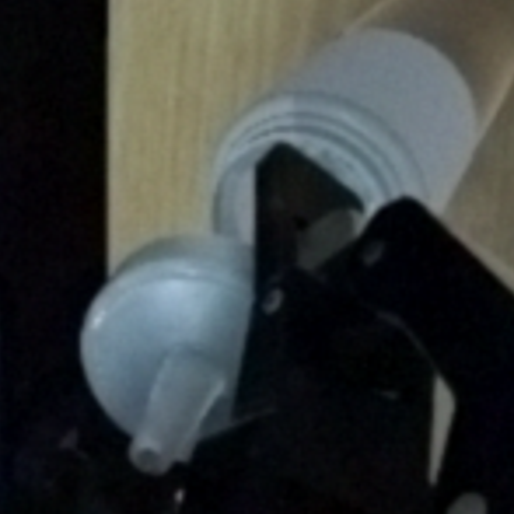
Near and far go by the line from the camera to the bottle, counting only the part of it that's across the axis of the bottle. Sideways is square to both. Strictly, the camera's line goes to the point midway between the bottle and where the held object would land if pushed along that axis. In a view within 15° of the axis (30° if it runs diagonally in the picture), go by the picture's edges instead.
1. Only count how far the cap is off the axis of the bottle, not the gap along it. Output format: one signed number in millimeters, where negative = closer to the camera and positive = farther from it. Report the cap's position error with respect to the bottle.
3
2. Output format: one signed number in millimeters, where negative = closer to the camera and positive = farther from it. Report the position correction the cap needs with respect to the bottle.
-3
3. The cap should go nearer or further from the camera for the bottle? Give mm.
Nearer, 3 mm.
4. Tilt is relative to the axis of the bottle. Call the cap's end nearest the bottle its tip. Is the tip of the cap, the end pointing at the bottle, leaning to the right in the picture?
No
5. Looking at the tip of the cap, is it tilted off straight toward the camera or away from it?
Away
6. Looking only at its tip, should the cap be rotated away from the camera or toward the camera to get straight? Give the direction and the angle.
Toward the camera, 6°
